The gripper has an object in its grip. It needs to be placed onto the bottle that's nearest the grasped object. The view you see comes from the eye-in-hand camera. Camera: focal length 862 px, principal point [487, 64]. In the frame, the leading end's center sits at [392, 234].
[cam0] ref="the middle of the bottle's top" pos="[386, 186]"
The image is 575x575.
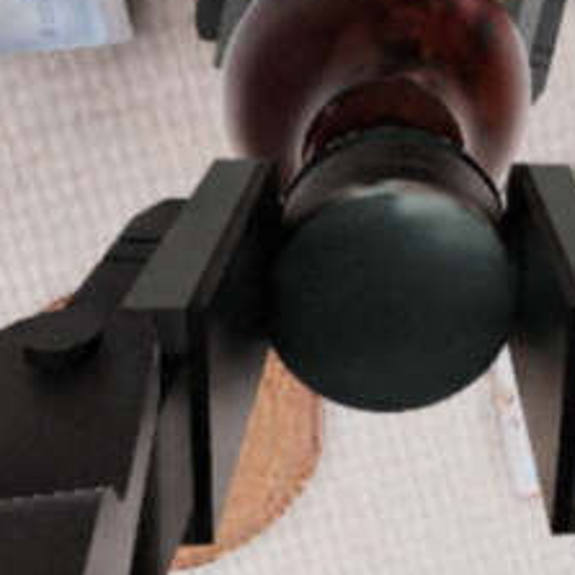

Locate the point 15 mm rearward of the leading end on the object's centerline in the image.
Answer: [392, 295]
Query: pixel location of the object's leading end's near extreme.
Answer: [385, 127]
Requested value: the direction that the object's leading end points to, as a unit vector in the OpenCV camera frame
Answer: [-0.10, -0.28, 0.96]
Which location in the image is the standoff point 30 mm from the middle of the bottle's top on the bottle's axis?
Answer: [391, 275]
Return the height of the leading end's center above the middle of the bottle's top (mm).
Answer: 9.1 mm
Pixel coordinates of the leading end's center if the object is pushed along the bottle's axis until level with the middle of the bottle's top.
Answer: [391, 210]
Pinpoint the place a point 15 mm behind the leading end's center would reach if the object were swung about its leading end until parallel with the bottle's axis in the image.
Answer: [395, 283]
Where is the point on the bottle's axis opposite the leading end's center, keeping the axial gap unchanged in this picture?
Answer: [388, 208]
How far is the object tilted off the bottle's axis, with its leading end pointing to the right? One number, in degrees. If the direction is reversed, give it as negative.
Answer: 2
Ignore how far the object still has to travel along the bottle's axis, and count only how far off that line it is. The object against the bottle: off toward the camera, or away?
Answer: away
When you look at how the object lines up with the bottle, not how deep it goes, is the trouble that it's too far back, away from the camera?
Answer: Yes
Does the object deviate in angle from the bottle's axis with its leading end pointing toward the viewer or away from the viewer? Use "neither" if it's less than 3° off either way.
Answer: Toward
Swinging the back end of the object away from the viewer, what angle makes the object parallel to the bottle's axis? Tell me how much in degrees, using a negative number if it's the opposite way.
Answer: -6
